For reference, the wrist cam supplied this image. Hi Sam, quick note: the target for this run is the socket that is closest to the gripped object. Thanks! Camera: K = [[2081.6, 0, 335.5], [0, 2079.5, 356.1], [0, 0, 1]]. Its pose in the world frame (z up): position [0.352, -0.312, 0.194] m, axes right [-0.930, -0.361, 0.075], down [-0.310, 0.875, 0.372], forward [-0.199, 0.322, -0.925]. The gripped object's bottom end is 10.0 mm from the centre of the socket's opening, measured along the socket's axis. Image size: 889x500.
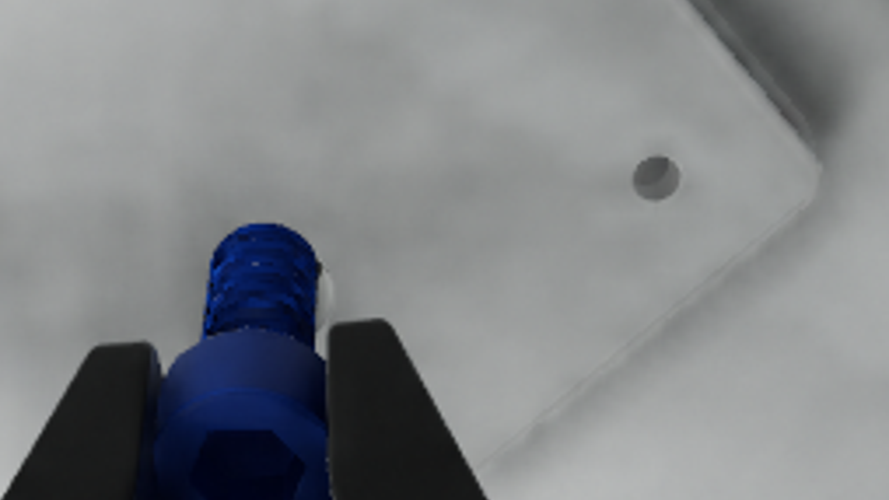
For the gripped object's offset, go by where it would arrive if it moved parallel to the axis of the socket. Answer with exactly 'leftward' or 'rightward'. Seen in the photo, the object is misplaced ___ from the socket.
leftward
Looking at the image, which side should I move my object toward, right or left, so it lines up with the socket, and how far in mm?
Right, 0.6 mm
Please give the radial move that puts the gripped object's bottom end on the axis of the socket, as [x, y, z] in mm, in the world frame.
[-3.5, 5.3, 0.0]
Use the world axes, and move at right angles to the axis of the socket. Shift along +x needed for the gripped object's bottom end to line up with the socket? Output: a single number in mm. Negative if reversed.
-3.5
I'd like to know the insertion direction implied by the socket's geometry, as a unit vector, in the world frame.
[0.00, 0.00, -1.00]
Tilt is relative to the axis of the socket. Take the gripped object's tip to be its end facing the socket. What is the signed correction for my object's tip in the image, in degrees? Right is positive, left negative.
-6°
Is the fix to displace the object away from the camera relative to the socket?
Yes
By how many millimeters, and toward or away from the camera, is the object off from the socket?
6.3 mm toward the camera.
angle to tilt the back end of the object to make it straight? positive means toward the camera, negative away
+8°
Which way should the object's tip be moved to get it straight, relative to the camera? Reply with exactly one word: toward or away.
away
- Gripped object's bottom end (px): x=264, y=266
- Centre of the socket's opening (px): x=276, y=297
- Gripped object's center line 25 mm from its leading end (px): x=249, y=447
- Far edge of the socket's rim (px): x=283, y=348
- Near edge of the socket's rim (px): x=269, y=245
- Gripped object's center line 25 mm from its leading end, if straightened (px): x=281, y=396
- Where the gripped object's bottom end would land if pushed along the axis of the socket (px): x=259, y=224
